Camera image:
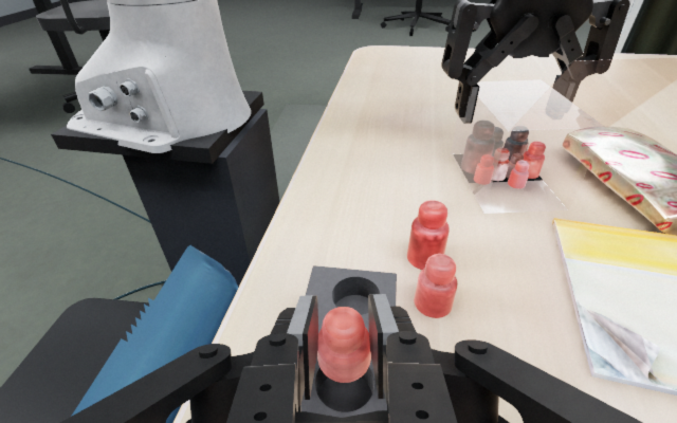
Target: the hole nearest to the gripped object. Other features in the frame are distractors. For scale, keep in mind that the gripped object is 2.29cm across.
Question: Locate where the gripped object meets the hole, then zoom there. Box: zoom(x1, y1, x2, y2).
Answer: zoom(280, 253, 450, 423)
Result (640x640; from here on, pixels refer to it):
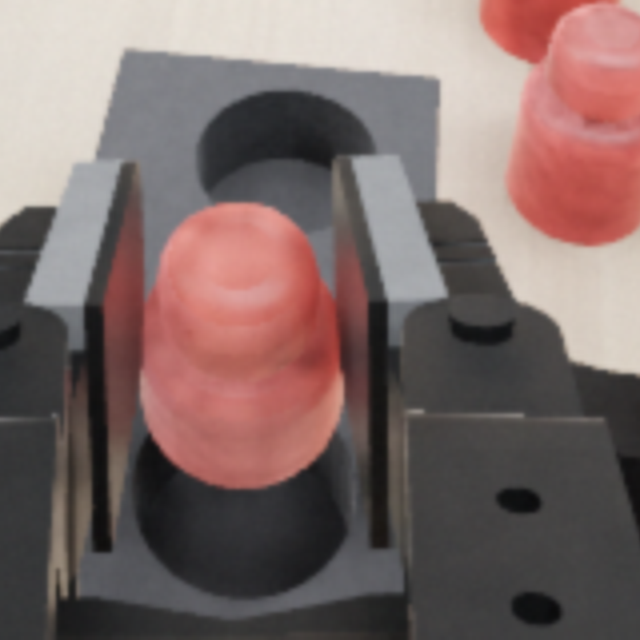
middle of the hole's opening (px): [244, 483]
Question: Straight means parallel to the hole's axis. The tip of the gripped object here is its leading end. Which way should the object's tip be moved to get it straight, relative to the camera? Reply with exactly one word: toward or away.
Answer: toward
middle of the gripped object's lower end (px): [242, 389]
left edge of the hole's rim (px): [131, 484]
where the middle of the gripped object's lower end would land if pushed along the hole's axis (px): [243, 507]
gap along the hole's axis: 27 mm
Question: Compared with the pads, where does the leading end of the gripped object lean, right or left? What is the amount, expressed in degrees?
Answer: 0 degrees
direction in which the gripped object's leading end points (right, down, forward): [0.03, 0.72, 0.69]
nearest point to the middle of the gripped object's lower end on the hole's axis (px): [243, 365]
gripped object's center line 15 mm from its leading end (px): [239, 325]
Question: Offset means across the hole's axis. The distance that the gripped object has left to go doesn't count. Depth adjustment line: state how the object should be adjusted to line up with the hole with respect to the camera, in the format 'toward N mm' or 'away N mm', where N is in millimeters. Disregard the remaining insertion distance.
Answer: away 3 mm
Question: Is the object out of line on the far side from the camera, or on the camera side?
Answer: On the camera side, 3 mm.
